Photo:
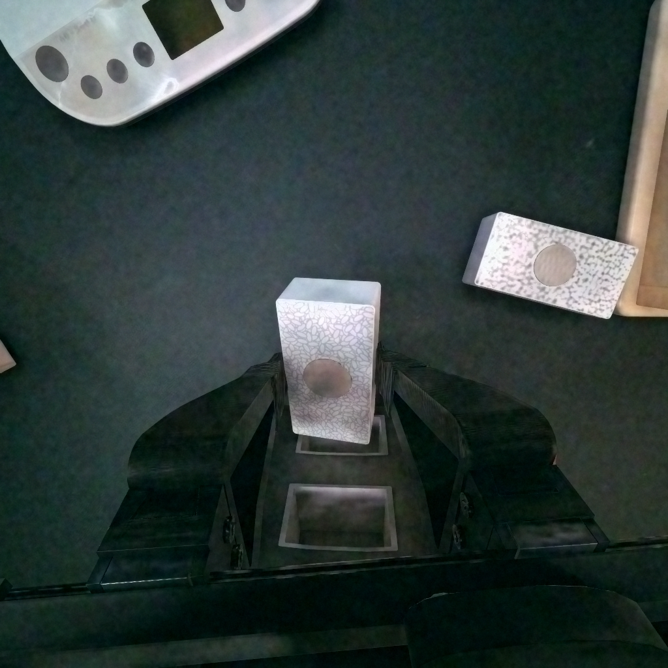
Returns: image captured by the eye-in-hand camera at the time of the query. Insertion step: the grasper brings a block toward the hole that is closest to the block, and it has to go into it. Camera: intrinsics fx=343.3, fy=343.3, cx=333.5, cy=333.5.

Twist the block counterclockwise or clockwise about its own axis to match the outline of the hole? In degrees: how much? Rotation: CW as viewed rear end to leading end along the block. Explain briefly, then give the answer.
Across its leading end, its midline runs from (299,418) to (371,428)
Matched to the hole, that would run from (298,422) to (372,423)
So it's rolled about 9° clockwise
=> counterclockwise, 9°
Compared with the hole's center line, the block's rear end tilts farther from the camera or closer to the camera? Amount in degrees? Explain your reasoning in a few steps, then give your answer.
If it were straight, the block would be seen about 45° from end-on
It's seen about 44° from end-on
Its rear end leans 45 - 44 = 1° closer to the camera, so its leading end points farther from the camera
=> closer, 1°
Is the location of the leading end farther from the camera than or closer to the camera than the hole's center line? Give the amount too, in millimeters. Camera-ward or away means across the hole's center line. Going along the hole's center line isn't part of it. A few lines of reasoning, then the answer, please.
Leading end at (335,422), hole at (342,433)
Gap along the axis ≈ 4.5 mm
Pushed straight in, it lands at (335,429)
Its miss has a component of 4.0 px farther from the camera
Scale that way ≈ 1.55 px/mm
Offset = 4.0 / 1.55 = 2.6 mm
=> farther, 2.6 mm
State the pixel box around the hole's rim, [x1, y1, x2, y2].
[300, 415, 383, 453]
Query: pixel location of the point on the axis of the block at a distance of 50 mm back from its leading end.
(331,335)
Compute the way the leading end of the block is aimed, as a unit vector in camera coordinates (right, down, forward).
[0.03, 0.85, 0.53]
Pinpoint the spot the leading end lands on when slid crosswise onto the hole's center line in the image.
(342,426)
